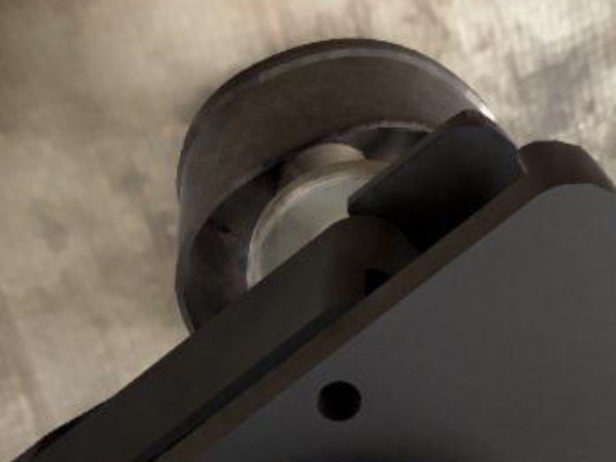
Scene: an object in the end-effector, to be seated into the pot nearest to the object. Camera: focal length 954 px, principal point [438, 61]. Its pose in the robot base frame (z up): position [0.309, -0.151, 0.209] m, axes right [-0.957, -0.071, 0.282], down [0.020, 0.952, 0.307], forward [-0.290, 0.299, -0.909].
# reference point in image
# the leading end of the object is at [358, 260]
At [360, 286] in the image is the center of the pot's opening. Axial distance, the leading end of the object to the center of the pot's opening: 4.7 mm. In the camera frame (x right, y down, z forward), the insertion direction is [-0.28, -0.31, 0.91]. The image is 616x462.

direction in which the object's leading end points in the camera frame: [-0.13, -0.32, 0.94]
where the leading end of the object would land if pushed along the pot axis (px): [354, 248]

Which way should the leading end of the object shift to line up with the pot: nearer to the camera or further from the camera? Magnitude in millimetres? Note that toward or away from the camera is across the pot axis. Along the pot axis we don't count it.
further, 9.0 mm

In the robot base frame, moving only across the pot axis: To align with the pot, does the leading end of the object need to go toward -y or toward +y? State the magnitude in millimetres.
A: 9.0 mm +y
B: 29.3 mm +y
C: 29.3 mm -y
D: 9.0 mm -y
A

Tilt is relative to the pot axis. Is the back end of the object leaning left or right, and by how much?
Left, 9°

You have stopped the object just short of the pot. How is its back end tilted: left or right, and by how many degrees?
Left, 9°

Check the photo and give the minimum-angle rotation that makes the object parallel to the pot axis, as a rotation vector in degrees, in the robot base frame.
[1, -9, 0]

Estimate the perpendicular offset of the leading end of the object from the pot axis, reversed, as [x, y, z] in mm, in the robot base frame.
[-1.8, 9.0, 0.0]
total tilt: 9 degrees
